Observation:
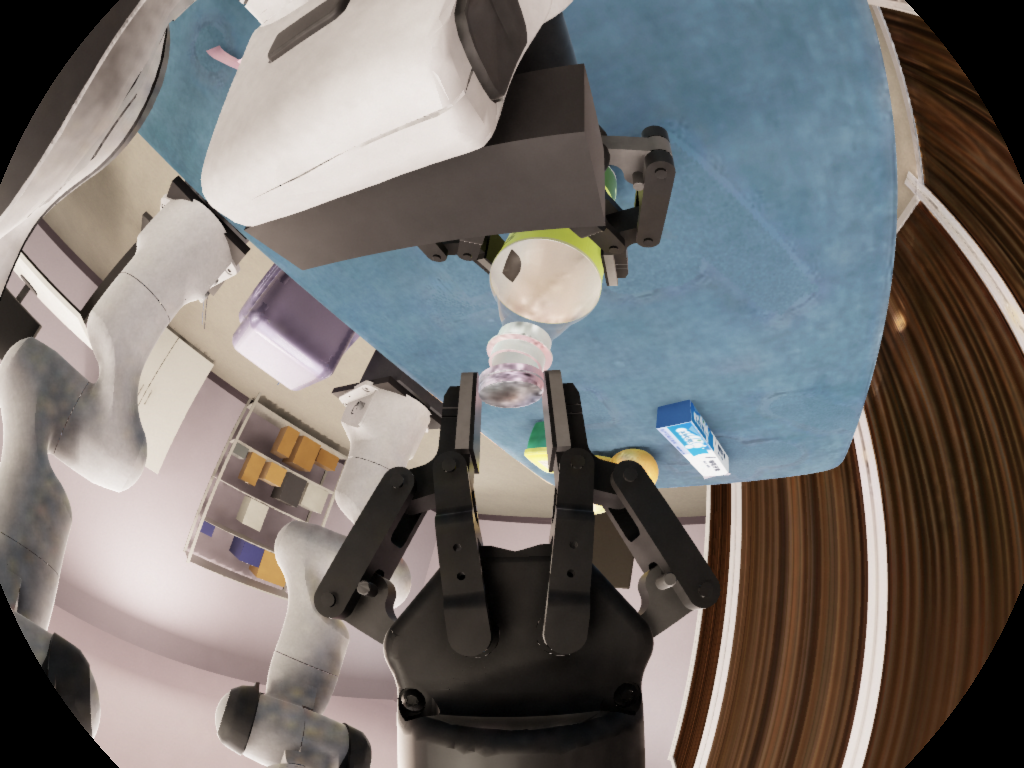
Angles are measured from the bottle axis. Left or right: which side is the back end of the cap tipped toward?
Right
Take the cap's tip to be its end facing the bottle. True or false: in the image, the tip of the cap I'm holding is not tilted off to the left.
False
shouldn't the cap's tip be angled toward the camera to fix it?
no
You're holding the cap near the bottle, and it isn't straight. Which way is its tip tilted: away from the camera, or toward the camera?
toward
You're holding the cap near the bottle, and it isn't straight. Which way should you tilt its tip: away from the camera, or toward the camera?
away
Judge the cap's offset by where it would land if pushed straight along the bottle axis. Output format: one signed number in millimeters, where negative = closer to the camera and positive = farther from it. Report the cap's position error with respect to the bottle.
-3.9
